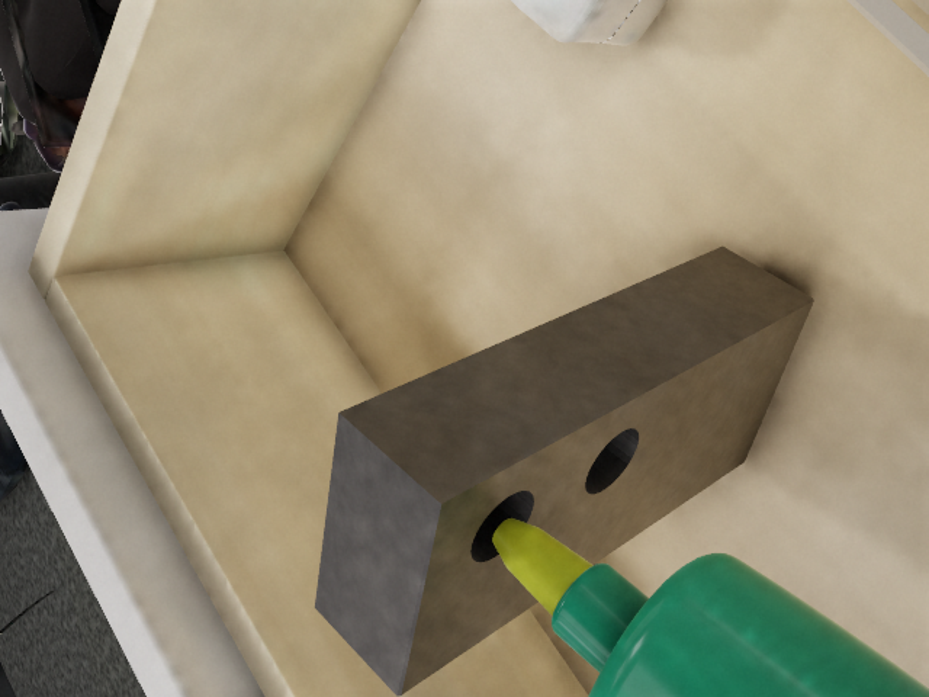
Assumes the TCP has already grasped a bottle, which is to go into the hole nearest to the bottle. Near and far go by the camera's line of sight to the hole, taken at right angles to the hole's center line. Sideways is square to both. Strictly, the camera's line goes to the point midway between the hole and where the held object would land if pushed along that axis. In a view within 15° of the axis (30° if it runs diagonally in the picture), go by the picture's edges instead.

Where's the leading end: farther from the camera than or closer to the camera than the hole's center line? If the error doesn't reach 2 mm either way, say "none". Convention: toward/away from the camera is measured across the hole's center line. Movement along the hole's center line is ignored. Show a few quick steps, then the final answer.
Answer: Leading end at (502, 529), hole at (503, 526)
Gap along the axis ≈ 2.5 mm
Pushed straight in, it lands at (491, 520)
Its miss has a component of 12.5 px closer to the camera
Scale that way ≈ 2.45 px/mm
Offset = 12.5 / 2.45 = 5.1 mm
=> Closer

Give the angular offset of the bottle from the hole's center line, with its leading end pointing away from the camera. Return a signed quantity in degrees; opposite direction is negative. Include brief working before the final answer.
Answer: Leading end at (502, 529)
30 mm back along its center line: (643, 651)
If it were straight, that would be at (641, 650)
The difference has a component of 2.3 px farther from the camera
At about 1.71 px/mm, that's 2.3 / 1.71 = 1.3 mm
Its tail end leans asin(1.3 / 30) = 2° that way, so its leading end points closer to the camera
=> -2
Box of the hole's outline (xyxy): [471, 490, 534, 562]
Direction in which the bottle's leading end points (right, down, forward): [-0.69, -0.53, 0.49]
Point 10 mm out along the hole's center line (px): (545, 563)
